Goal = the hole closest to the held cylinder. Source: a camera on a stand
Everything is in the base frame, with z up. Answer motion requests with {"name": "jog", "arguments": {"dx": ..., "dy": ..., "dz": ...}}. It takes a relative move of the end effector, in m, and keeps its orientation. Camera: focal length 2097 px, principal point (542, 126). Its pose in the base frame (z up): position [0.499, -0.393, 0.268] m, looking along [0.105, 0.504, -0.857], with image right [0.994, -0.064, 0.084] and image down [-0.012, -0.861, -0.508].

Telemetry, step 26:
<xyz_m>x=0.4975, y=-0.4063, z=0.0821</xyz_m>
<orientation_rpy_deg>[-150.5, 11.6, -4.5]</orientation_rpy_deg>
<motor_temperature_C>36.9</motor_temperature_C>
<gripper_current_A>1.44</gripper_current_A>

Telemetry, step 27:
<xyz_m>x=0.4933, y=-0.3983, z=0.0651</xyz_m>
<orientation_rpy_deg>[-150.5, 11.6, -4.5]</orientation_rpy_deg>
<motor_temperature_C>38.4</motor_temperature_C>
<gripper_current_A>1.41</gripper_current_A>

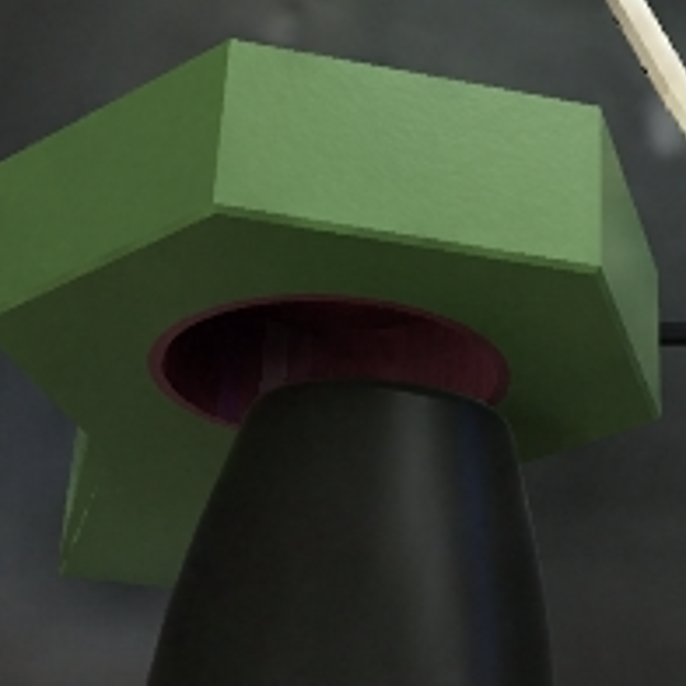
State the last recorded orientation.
[-150.5, 11.6, -4.5]
